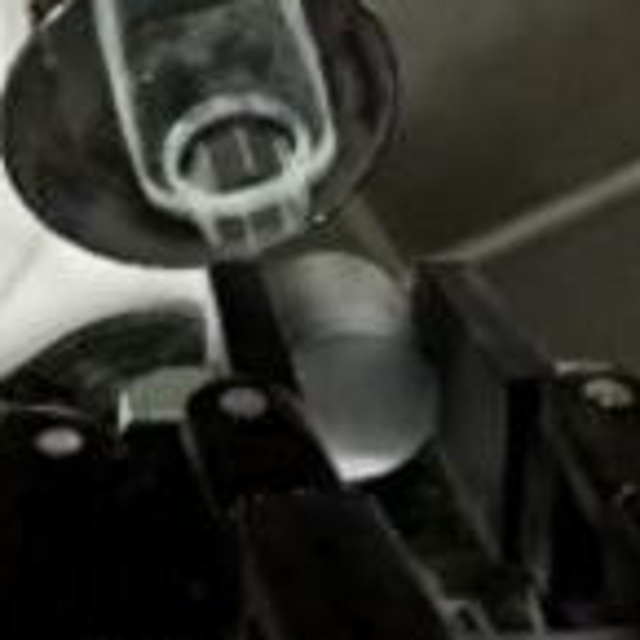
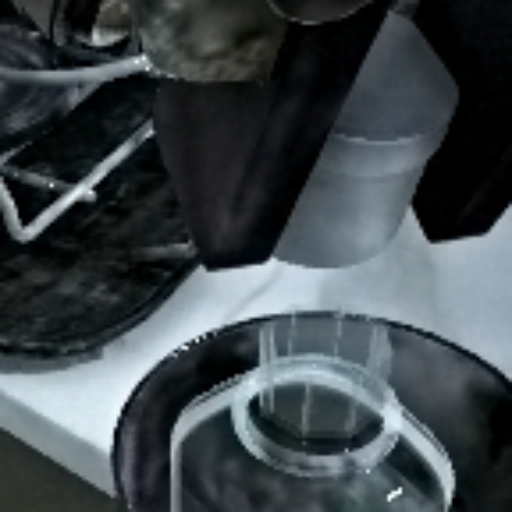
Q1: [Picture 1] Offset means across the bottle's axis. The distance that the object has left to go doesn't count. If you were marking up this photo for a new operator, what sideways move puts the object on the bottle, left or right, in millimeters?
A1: Left, 4.9 mm

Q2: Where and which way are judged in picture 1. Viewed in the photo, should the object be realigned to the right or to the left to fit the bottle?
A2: Left

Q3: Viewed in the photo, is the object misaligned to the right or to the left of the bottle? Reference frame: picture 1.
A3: Right

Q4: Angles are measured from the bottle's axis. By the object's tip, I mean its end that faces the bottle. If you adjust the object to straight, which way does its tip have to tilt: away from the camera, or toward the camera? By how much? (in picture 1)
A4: Toward the camera, 14.3 degrees

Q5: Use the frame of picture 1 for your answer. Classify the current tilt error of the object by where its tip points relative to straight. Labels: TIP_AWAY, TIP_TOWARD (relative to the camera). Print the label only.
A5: TIP_AWAY

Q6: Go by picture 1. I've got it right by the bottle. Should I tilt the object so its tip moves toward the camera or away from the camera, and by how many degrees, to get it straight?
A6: Tip toward the camera, 14.3°

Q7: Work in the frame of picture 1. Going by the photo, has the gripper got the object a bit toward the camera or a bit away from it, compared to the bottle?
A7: A bit away from the camera, 1.8 mm.
